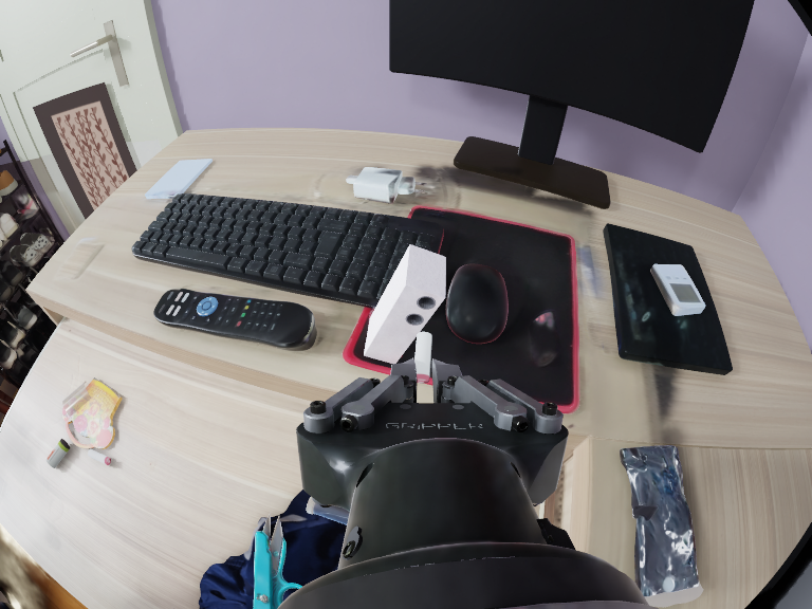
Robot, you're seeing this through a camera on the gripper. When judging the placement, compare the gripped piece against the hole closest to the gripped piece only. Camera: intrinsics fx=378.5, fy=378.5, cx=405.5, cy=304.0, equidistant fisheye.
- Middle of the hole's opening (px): [426, 302]
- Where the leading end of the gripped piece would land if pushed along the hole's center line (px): [426, 303]
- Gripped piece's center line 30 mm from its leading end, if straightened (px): [422, 374]
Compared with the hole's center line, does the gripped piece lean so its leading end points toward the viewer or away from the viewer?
Toward
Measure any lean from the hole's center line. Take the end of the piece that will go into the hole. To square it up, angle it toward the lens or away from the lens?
Away from the lens
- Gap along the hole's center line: 25.8 mm
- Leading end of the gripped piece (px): [424, 333]
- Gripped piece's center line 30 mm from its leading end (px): [421, 377]
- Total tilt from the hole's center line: 6 deg
